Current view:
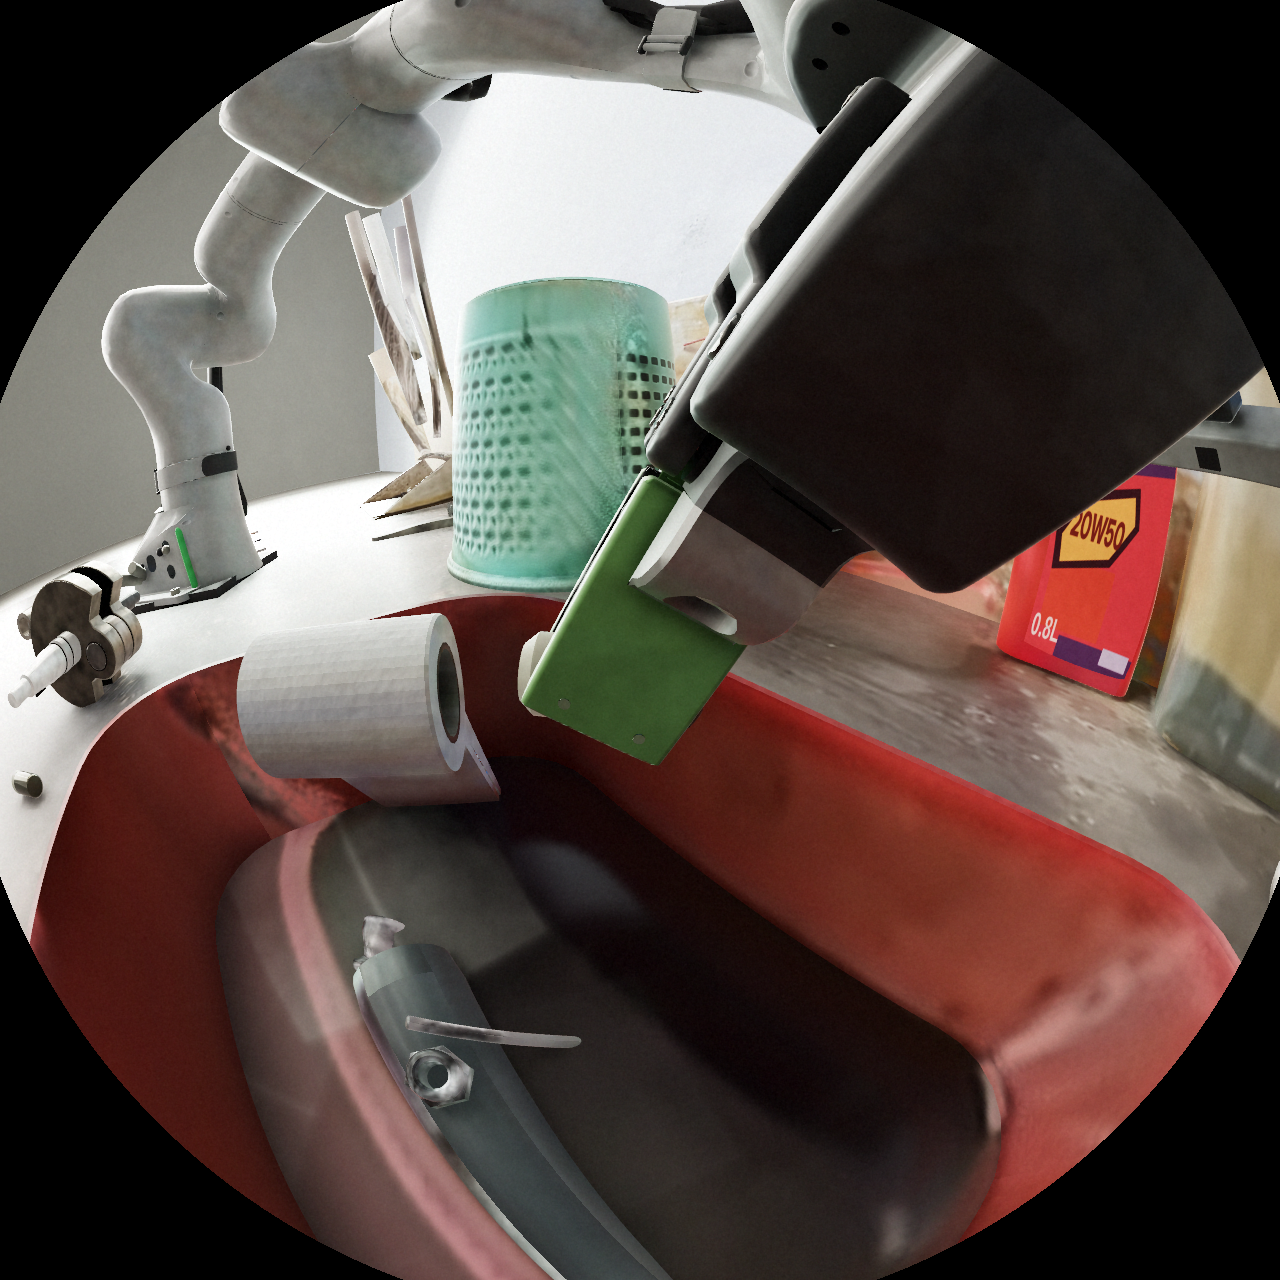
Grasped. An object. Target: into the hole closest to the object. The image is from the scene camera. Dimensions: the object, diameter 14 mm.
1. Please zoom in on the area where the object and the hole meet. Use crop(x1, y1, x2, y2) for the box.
crop(380, 560, 620, 800)
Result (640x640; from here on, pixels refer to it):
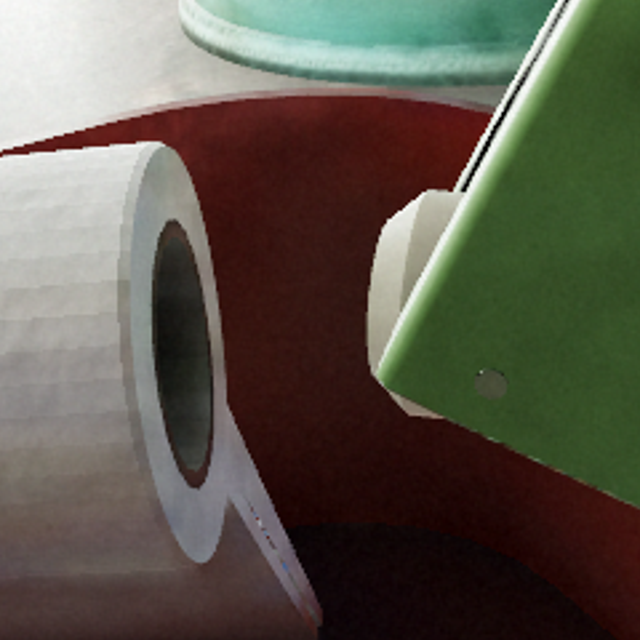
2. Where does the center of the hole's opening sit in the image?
x=185, y=354
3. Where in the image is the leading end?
x=384, y=298
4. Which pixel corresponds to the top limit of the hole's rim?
x=175, y=236
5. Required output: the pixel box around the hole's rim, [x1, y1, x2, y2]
[156, 237, 210, 470]
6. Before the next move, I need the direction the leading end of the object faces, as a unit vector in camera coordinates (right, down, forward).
[-0.99, -0.09, -0.05]
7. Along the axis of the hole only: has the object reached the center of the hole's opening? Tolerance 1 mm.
No
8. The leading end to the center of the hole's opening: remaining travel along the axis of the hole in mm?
13 mm
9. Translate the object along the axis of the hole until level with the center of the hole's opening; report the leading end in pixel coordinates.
x=183, y=315
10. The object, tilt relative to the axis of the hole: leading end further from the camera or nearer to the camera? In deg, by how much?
Further, 7.6°
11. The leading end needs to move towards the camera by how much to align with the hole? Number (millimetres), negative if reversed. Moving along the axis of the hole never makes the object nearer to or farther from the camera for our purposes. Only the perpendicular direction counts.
0
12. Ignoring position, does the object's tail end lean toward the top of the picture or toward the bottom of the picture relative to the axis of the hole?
Down
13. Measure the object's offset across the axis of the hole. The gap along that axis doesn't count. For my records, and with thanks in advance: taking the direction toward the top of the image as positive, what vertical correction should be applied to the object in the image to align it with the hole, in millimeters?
-2 mm
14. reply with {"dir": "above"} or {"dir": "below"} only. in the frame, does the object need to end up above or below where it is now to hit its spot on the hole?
{"dir": "below"}
